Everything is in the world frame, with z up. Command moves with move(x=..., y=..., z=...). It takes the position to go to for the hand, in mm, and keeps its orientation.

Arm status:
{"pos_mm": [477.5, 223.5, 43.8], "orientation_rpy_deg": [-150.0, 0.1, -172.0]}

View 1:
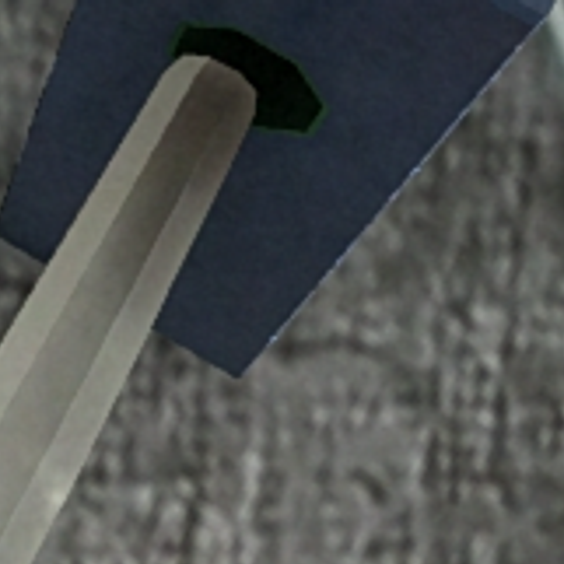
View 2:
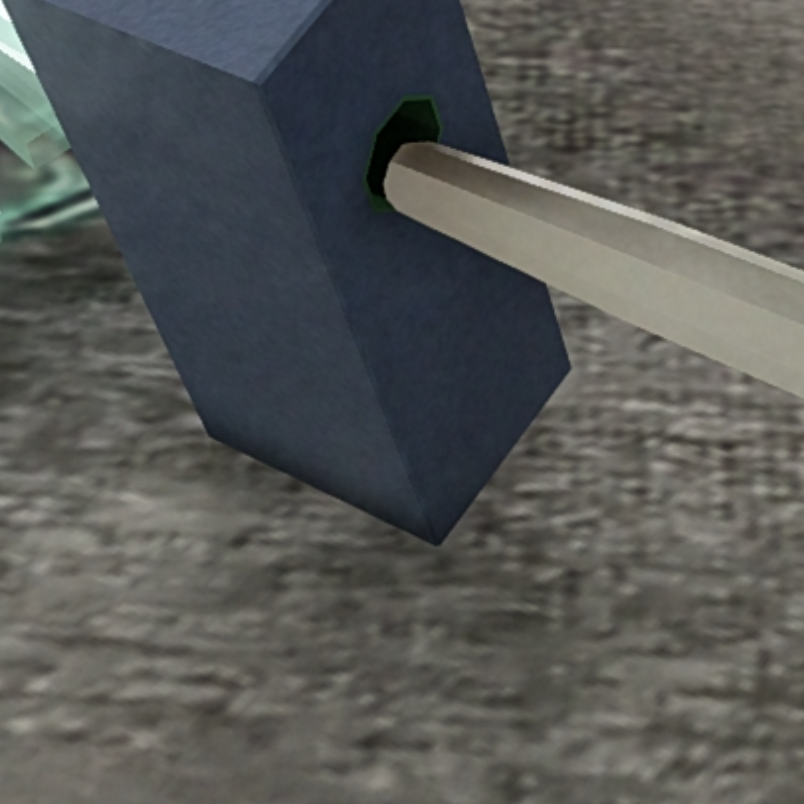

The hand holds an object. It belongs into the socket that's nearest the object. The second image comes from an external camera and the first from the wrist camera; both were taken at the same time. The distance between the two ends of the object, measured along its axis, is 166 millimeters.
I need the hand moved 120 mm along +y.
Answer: move(x=477.5, y=343.5, z=43.8)
